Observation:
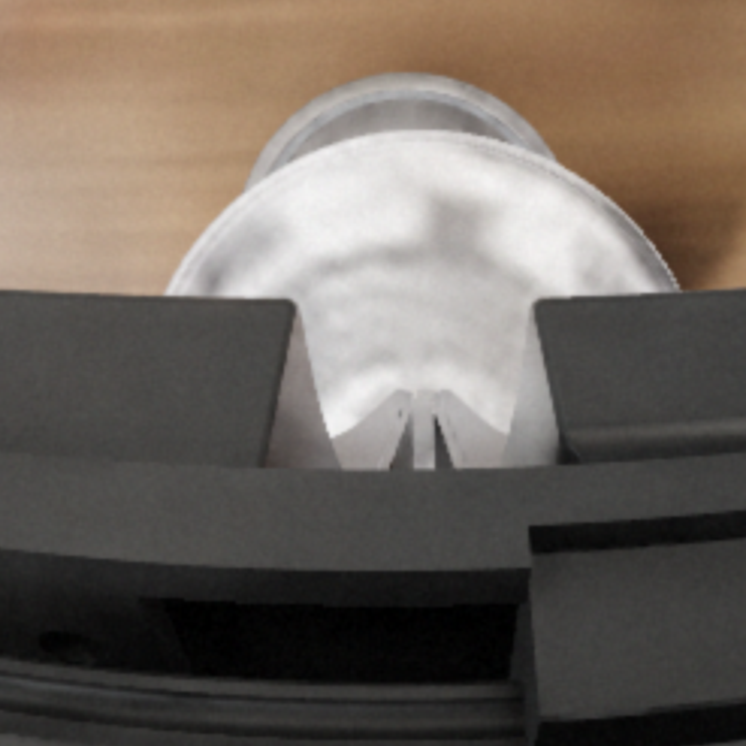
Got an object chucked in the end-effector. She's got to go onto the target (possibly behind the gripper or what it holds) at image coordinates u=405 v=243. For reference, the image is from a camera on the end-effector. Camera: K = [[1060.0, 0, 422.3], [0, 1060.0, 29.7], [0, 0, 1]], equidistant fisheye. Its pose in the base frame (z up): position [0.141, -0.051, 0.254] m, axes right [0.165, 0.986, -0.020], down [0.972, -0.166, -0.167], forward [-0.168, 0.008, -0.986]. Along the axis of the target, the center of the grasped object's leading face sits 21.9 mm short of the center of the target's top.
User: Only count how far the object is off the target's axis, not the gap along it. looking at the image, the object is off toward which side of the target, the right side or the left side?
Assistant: the right side
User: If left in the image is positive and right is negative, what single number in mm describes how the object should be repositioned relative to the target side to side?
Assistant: +4 mm
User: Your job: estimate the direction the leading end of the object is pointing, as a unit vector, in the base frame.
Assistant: [-0.10, -0.01, -0.99]
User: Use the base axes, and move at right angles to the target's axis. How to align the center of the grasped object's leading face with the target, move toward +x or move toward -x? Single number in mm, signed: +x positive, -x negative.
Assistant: -29
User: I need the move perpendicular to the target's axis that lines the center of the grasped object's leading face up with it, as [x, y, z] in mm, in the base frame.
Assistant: [-28.6, 0.3, 0.0]
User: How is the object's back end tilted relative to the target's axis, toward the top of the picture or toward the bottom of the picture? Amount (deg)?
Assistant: Down, 5.8°
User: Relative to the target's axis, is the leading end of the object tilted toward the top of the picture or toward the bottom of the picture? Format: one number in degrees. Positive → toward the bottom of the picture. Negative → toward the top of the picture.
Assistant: -5.8
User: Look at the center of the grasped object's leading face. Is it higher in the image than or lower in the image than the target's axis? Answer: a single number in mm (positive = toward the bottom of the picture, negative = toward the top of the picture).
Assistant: +28
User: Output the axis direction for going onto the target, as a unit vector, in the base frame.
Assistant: [0.00, 0.00, -1.00]
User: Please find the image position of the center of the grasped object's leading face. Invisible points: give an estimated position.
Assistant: (426, 413)
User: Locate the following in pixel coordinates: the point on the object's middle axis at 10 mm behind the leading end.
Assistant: (427, 431)
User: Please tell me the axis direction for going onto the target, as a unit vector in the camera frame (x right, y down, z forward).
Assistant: [0.02, 0.17, 0.99]
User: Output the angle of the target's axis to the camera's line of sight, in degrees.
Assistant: 2.8°
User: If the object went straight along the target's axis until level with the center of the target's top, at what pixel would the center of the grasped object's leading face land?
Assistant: (428, 391)
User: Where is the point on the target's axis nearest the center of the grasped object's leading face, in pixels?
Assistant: (400, 247)
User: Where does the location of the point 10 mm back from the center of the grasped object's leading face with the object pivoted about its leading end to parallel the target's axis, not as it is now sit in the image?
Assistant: (425, 425)
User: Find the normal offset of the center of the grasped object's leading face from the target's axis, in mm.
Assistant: 29 mm
